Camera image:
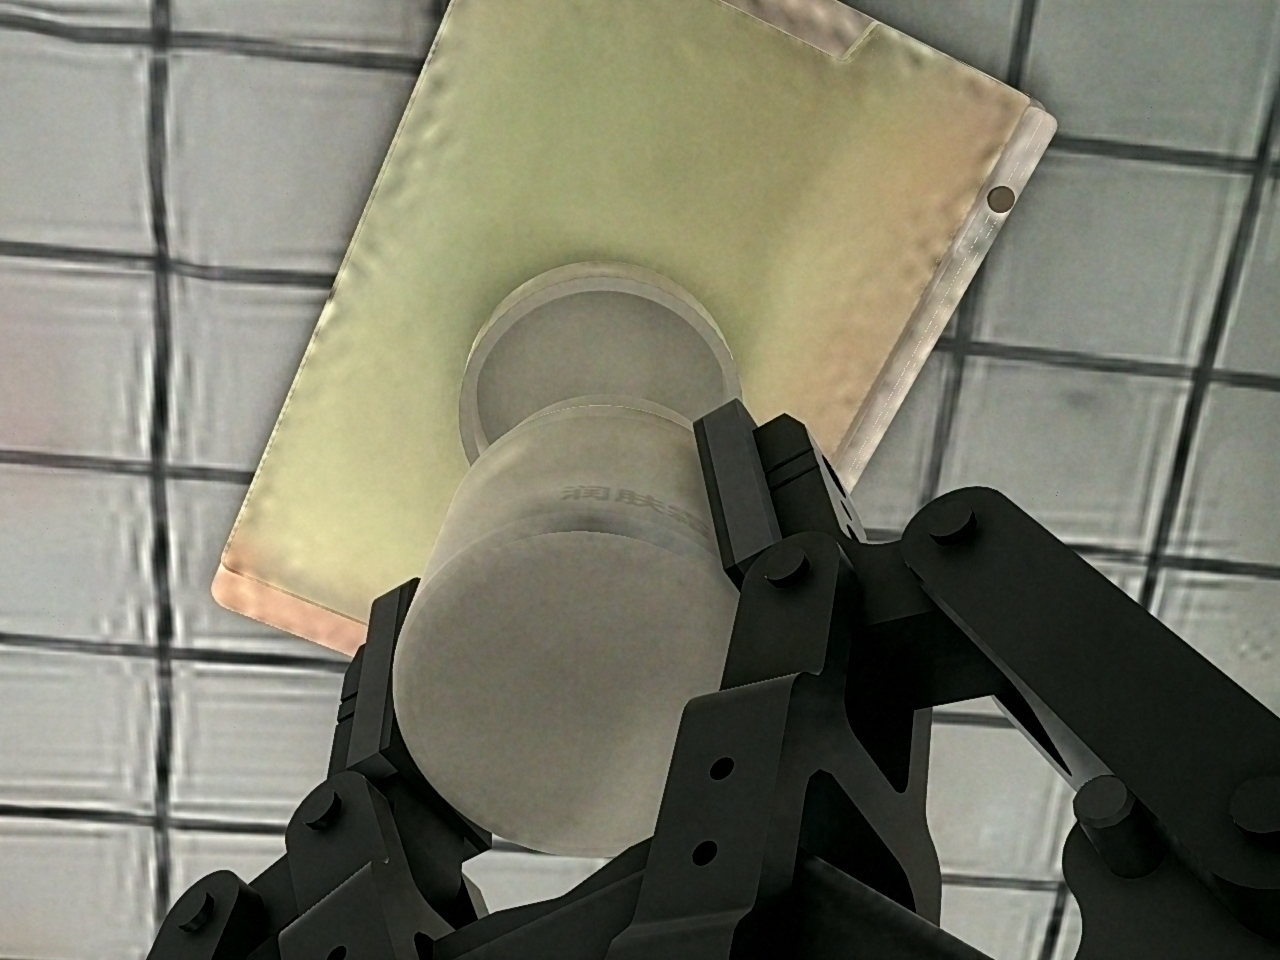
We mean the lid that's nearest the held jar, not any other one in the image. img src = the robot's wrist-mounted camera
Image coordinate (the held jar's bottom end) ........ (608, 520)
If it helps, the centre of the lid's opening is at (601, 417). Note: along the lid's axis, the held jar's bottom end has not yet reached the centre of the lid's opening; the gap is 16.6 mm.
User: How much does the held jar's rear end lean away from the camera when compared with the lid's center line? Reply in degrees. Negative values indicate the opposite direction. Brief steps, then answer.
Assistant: Leading end at (608, 520)
50 mm back along its center line: (586, 689)
If it were straight, that would be at (617, 676)
The difference has a component of 11.1 px away from the camera
At about 7.2 px/mm, that's 11.1 / 7.2 = 1.5 mm
Its rear end leans asin(1.5 / 50) = 2° that way, so its leading end points toward the camera
Answer: 2

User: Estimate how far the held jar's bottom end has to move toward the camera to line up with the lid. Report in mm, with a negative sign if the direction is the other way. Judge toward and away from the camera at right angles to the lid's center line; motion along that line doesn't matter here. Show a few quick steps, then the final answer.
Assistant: Leading end at (608, 520), lid at (601, 417)
Gap along the axis ≈ 16.6 mm
Pushed straight in, it lands at (606, 482)
Its miss has a component of 65.4 px away from the camera
Scale that way ≈ 5.69 px/mm
Offset = 65.4 / 5.69 = 11.5 mm
Answer: 11.5

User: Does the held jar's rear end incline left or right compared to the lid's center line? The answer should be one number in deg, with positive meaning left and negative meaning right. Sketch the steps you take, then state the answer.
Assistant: Leading end at (608, 520)
50 mm back along its center line: (586, 689)
If it were straight, that would be at (617, 676)
The difference has a component of 31.6 px left
At about 8.16 px/mm, that's 31.6 / 8.16 = 3.9 mm
Its rear end leans asin(3.9 / 50) = 4° that way, so its leading end points right
Answer: 4
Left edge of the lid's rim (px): (471, 424)
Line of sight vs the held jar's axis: 25°
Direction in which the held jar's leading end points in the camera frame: [0.03, -0.39, 0.92]
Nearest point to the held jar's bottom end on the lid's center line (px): (603, 451)
